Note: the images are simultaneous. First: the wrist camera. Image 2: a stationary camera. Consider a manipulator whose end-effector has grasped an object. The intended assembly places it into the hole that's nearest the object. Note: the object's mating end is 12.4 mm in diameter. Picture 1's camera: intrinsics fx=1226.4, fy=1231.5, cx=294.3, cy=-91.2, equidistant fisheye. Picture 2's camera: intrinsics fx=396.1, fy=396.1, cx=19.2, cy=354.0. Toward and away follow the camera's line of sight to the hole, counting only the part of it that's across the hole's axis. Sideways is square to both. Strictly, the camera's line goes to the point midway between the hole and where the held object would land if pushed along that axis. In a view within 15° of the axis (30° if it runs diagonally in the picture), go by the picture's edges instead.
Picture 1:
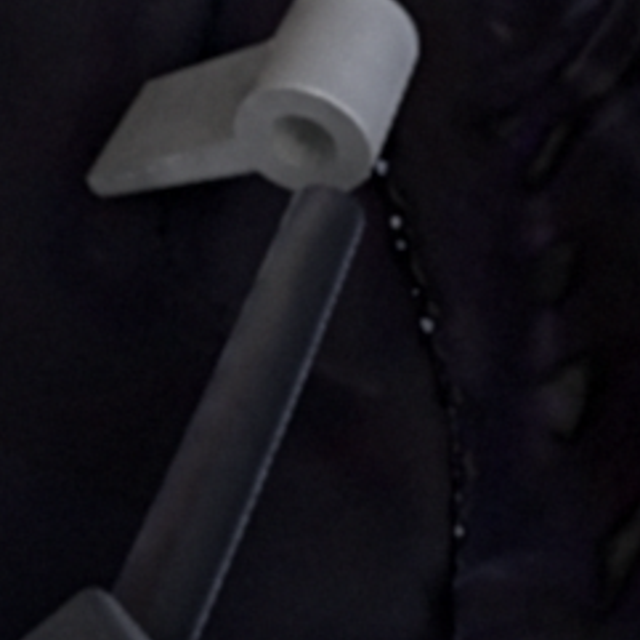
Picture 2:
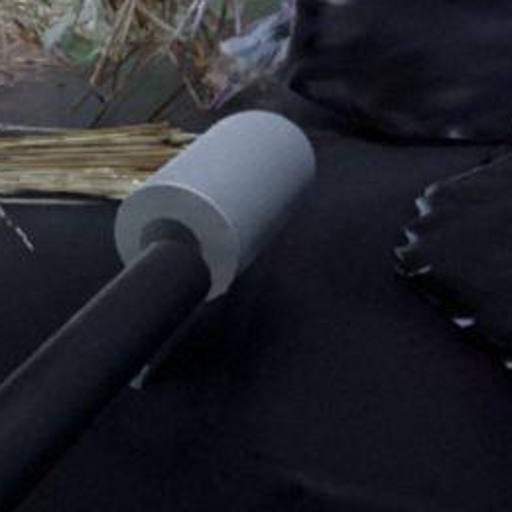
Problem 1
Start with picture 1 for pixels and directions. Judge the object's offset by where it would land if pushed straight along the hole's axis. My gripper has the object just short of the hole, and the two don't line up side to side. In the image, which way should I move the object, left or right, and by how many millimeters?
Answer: Left, 8.9 mm
